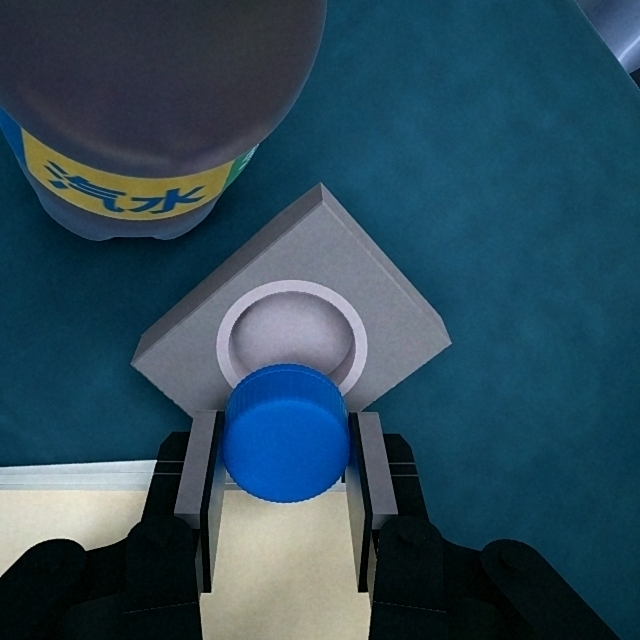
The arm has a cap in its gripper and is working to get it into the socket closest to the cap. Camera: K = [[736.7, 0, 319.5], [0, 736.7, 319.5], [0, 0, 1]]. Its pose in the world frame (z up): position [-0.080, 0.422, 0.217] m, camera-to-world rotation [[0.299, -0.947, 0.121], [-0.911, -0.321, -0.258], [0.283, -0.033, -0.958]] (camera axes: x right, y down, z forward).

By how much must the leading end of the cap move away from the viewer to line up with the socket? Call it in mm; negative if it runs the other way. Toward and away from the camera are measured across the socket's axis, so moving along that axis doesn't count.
-17.0

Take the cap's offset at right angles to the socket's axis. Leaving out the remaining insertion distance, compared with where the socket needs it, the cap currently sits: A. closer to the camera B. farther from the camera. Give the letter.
B

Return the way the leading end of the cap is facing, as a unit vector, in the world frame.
[0.50, -0.05, -0.86]

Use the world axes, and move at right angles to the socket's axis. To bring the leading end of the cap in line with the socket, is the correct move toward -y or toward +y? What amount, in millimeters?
+y, 5.1 mm

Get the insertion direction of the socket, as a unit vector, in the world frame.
[0.51, -0.07, -0.86]

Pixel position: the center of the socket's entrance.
[292, 349]

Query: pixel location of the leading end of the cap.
[286, 416]

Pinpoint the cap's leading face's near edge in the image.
[286, 362]

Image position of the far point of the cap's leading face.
[285, 465]

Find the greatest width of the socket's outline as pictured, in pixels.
127 px

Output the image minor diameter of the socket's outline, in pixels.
112 px

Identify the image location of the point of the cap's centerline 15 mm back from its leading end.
[286, 450]

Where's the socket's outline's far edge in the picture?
[291, 404]

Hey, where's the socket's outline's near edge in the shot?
[293, 291]

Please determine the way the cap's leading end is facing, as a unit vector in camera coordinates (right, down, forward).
[-0.05, -0.43, 0.90]

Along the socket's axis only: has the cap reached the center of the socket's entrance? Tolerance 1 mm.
No

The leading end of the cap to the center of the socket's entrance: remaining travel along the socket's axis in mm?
4.0 mm

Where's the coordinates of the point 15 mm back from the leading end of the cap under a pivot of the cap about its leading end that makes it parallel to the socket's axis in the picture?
[285, 450]

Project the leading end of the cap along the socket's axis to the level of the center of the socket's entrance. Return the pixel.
[286, 407]

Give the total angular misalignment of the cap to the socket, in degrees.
1°
